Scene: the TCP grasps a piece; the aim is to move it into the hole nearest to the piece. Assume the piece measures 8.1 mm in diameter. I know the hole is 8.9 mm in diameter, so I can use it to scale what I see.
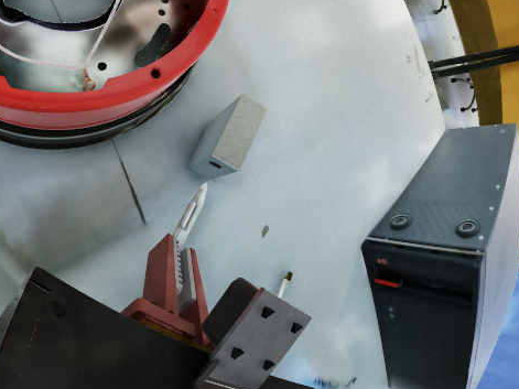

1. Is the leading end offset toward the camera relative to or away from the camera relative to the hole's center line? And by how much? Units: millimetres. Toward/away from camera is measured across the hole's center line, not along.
Hard to tell from this view: probably between 4.0 mm toward and 8.0 mm away. A closer look or another angle would help.
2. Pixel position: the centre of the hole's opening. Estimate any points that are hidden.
(215, 164)
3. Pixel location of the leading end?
(206, 182)
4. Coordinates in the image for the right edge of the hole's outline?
(221, 167)
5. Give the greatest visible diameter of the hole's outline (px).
14 px
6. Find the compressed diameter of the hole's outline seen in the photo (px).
4 px
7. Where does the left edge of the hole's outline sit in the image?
(209, 161)
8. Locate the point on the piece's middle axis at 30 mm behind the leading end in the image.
(185, 223)
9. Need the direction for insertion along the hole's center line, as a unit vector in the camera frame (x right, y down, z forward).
[0.44, -0.87, 0.23]
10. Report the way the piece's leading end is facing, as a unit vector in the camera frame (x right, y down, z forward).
[0.43, -0.81, 0.41]
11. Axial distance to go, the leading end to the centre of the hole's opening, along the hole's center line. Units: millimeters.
13.2 mm
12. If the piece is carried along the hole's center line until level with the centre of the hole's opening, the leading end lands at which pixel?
(215, 165)
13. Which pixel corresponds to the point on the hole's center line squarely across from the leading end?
(206, 182)
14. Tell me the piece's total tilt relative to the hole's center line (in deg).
11°
